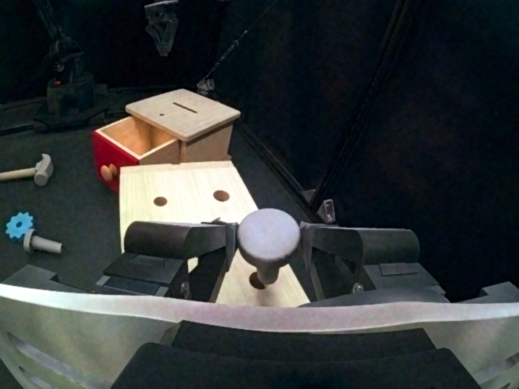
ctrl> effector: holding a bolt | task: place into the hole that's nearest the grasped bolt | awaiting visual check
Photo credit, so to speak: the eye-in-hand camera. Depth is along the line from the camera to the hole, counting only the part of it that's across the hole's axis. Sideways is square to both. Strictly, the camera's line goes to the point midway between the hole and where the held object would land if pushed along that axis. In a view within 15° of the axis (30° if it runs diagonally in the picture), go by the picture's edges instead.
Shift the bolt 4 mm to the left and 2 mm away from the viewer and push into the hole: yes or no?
No. Tilt the bolt's back end 11 degrees to the right and 13 degrees away from the viewer, pivoting on its bottom. Then make that move, and slide it straight in.
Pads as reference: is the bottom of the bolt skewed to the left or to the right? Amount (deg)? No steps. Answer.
right, 2 degrees
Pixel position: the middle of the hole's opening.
(259, 280)
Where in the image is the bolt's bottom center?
(267, 275)
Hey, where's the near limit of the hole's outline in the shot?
(255, 288)
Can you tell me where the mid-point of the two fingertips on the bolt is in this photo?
(269, 228)
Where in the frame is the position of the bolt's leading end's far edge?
(271, 267)
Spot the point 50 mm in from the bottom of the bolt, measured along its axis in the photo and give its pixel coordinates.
(268, 237)
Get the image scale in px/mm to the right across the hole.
1.3
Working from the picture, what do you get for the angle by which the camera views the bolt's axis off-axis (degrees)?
24 degrees
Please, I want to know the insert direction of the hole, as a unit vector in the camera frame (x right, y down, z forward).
[-0.25, 0.74, 0.62]
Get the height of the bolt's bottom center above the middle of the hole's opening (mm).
13 mm
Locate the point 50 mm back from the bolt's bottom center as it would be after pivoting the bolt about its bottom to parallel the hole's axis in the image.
(291, 229)
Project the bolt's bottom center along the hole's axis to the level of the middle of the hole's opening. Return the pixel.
(262, 284)
